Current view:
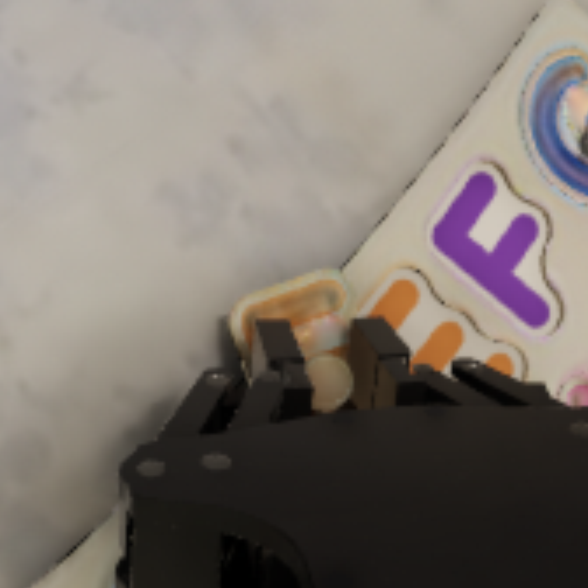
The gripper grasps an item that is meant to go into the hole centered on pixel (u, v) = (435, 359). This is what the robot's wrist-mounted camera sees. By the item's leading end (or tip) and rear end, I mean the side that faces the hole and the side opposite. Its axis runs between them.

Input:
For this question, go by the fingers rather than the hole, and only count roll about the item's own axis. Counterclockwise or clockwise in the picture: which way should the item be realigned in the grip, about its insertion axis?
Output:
clockwise
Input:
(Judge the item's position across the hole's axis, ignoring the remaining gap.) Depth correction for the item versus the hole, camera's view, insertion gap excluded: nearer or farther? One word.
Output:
farther
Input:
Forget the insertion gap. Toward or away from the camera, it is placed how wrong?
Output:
Too much toward the camera
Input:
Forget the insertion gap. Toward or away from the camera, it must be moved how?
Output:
Away from the camera
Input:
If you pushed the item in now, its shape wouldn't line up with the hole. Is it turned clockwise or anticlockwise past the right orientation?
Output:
It's turned clockwise past it.
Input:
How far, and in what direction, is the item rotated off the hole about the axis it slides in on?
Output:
30 degrees clockwise
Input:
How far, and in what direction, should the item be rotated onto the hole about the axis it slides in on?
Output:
30 degrees counterclockwise
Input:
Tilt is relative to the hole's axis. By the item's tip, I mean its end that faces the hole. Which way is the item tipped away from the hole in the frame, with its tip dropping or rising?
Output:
dropping
